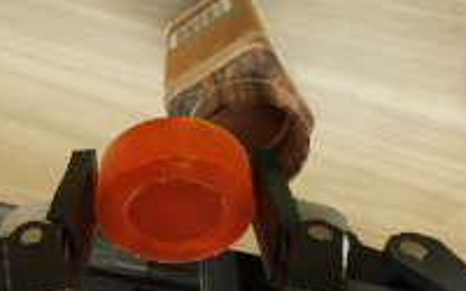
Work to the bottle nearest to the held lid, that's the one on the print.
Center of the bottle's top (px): x=249, y=151
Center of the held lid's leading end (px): x=174, y=175
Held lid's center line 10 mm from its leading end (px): x=175, y=200
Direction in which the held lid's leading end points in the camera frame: [-0.03, -0.68, 0.73]
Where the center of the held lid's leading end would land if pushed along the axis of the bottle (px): x=174, y=160
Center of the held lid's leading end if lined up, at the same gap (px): x=252, y=167
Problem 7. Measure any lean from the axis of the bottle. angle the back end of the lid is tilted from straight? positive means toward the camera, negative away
-8°
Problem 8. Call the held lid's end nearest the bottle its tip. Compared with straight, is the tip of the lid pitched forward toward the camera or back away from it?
The tip is pitched forward toward the camera.
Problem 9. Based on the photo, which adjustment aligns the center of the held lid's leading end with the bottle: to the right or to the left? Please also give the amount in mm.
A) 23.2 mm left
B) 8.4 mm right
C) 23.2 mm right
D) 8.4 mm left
C
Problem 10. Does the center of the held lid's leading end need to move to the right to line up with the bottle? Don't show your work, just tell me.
Yes
